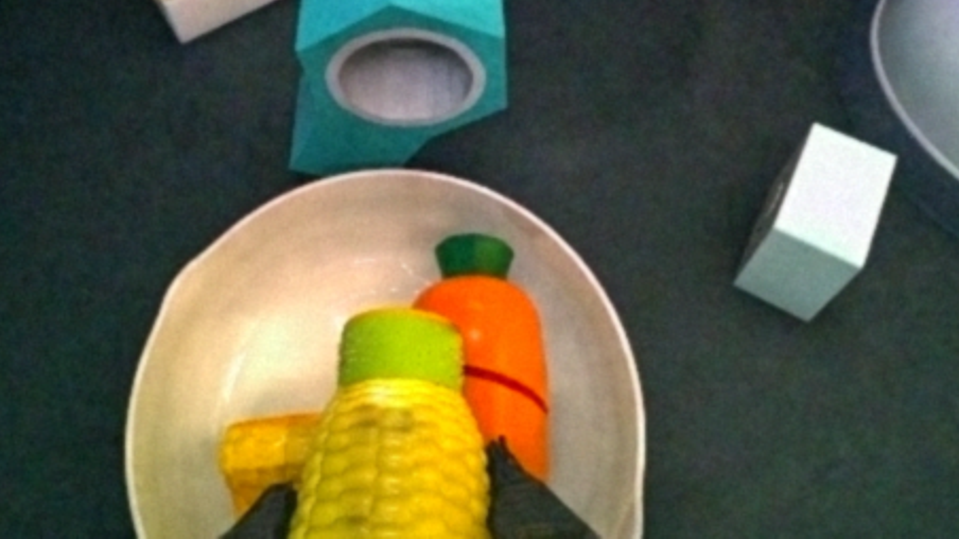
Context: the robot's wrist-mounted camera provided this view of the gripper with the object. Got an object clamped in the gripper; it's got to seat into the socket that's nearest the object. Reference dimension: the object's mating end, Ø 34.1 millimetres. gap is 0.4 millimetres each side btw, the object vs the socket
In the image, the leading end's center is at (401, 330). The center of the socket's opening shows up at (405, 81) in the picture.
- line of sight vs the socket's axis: 53 deg
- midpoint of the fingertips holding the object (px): (388, 484)
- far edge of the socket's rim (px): (405, 120)
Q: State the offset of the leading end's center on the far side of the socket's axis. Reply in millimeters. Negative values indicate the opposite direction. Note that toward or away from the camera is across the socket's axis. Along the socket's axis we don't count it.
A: +2.5
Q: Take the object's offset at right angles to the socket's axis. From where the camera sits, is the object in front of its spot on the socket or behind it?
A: behind
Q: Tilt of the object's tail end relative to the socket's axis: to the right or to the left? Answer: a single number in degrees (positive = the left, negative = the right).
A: +1
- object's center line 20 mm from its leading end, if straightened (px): (400, 433)
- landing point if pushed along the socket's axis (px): (404, 87)
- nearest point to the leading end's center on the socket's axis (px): (403, 326)
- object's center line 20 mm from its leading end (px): (398, 432)
